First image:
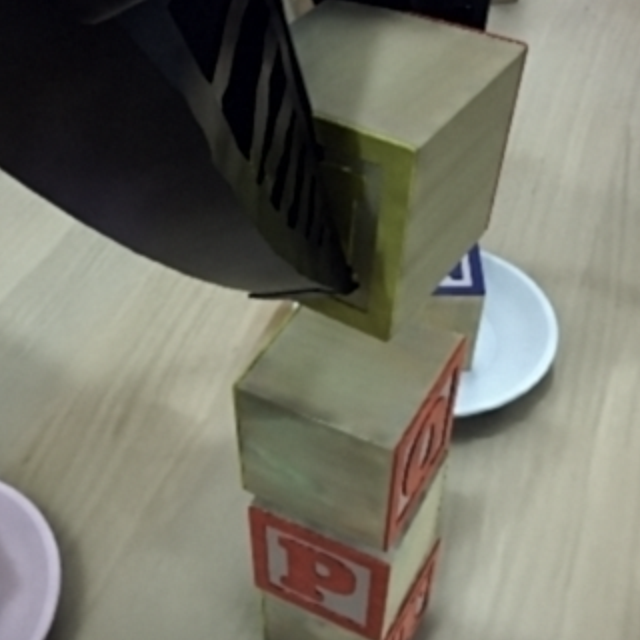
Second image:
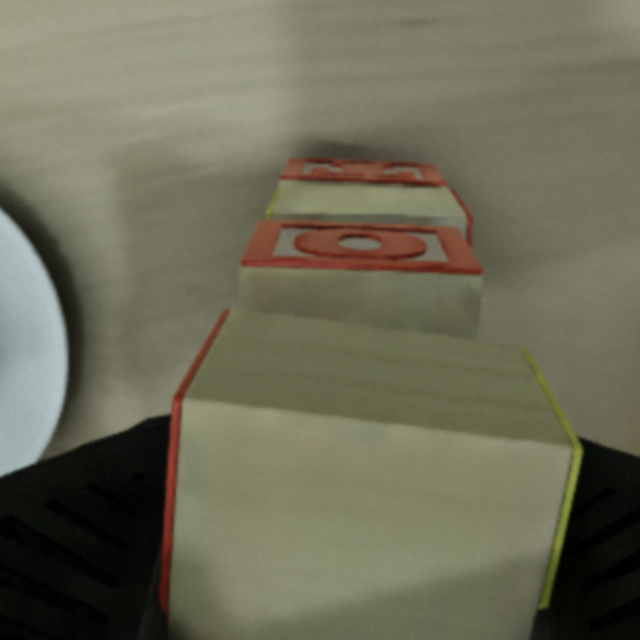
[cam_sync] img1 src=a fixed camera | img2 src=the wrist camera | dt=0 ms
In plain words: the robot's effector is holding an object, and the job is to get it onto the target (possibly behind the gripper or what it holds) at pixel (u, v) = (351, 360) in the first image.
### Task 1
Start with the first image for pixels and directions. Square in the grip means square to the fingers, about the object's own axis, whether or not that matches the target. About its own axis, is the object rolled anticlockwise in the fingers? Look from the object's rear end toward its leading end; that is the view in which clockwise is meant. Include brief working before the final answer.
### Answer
Across its leading end, its midline runs from [273, 217] to [440, 284]
Square in the fingers, that would run from [267, 223] to [446, 277]
So it's rolled about 7° clockwise
So: no
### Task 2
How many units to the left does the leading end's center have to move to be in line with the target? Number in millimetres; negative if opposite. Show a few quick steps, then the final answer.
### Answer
Leading end at [353, 249], target at [351, 360]
Gap along the axis ≈ 22.9 mm
Pushed straight on, it lands at [348, 359]
Its miss has a component of 3.3 px to the left
Scale that way ≈ 5.96 px/mm
Offset = 3.3 / 5.96 = 0.6 mm
So: -0.6
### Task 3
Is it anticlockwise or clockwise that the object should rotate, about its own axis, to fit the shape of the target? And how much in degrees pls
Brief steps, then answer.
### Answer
Across its leading end, its midline runs from [273, 217] to [440, 284]
Matched to the target, that would run from [269, 221] to [444, 279]
So it's rolled about 5° clockwise
So: 5 degrees anticlockwise
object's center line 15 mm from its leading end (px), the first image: [361, 160]
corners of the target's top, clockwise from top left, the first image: [312, 284], [469, 336], [399, 452], [230, 385]
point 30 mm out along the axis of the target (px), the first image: [359, 210]
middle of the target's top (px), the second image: [356, 384]
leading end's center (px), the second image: [357, 462]
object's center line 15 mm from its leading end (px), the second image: [356, 524]
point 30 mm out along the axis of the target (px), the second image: [359, 485]
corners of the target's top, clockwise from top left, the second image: [238, 259], [484, 268], [465, 500], [238, 493]
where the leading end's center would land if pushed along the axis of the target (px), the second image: [356, 389]
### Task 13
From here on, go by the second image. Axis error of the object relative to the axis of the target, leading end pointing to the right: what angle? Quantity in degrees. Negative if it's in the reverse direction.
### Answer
1
